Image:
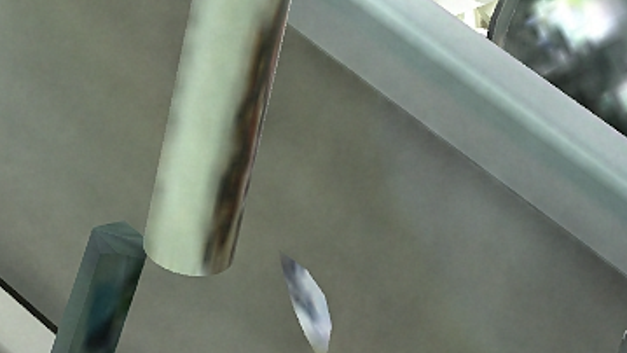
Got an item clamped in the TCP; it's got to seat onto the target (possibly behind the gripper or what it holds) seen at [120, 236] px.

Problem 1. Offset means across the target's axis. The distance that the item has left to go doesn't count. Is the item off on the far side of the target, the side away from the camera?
No

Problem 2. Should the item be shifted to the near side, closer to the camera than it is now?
No

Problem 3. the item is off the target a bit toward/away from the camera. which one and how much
toward, 2.2 mm

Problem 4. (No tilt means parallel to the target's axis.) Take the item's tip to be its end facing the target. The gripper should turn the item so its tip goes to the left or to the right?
So the tip goes to the left.

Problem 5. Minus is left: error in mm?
9.2 mm

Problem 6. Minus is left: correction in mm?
-9.2 mm

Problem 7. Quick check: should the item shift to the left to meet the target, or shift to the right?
It should shift to the left.
